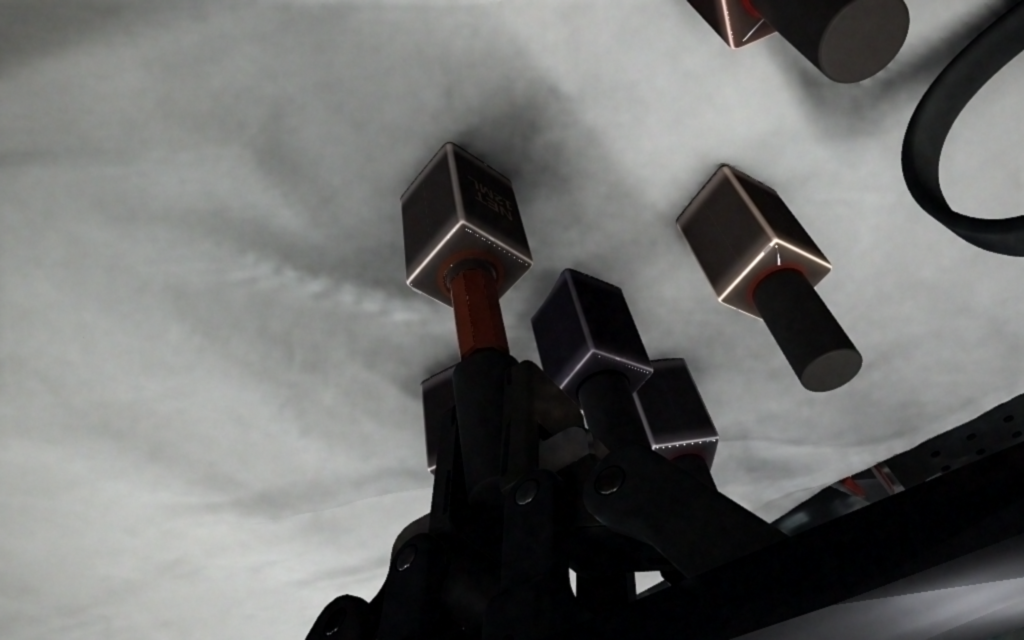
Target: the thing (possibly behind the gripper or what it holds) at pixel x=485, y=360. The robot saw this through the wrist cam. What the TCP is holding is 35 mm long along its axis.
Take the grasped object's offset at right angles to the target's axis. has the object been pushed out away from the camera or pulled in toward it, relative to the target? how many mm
pushed out away from the camera, 2.9 mm

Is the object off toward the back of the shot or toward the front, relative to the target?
Toward the back

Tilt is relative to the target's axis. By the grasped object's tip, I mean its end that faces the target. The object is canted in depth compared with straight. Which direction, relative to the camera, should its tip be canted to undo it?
Away from the camera
